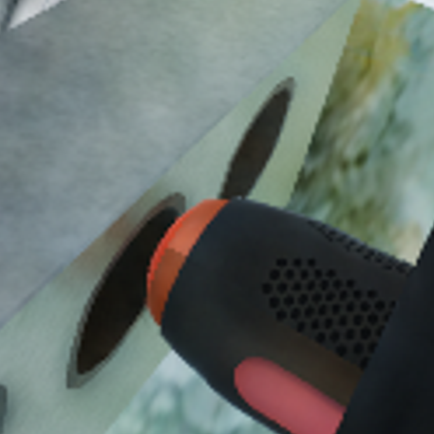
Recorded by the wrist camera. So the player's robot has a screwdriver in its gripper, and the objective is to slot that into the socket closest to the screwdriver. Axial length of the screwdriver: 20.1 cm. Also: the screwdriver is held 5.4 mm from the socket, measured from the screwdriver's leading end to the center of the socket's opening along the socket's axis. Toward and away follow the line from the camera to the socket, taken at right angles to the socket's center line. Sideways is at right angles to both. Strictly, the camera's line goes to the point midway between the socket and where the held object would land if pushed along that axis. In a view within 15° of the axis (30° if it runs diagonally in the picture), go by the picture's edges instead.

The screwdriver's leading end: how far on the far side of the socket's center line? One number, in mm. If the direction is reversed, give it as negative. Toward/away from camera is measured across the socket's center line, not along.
-13.9
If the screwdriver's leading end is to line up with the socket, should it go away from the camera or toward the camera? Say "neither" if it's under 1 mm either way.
Away
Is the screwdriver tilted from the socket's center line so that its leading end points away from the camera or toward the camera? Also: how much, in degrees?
Away, 1°
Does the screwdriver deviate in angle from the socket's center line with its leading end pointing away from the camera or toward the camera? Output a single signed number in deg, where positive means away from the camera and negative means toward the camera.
+1
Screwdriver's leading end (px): [165, 245]
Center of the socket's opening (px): [129, 289]
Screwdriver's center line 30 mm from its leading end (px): [342, 346]
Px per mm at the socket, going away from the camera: 1.6
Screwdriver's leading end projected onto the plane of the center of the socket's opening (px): [135, 229]
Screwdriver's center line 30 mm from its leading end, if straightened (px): [343, 344]
